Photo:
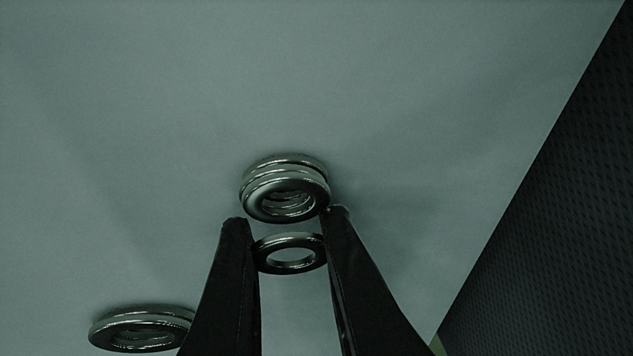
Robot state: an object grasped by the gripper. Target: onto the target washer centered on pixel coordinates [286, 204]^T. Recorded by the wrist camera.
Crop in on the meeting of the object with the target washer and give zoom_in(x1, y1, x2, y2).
zoom_in(200, 120, 380, 300)
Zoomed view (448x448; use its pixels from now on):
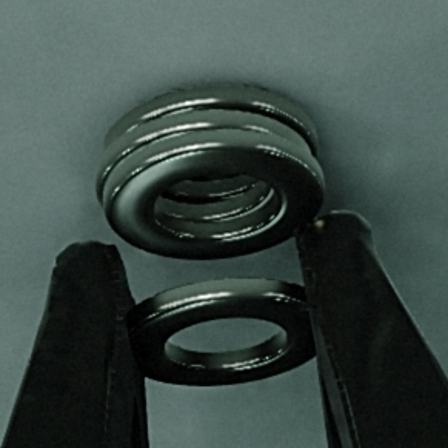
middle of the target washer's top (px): (215, 209)
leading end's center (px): (224, 326)
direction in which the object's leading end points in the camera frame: [-0.11, -0.84, 0.53]
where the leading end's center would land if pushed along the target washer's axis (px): (217, 253)
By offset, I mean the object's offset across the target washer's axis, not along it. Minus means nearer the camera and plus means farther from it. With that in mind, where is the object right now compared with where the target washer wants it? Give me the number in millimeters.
+8 mm
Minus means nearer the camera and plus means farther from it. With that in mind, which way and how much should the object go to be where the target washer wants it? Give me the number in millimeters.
-8 mm
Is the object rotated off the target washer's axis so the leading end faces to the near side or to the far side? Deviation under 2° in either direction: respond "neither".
neither
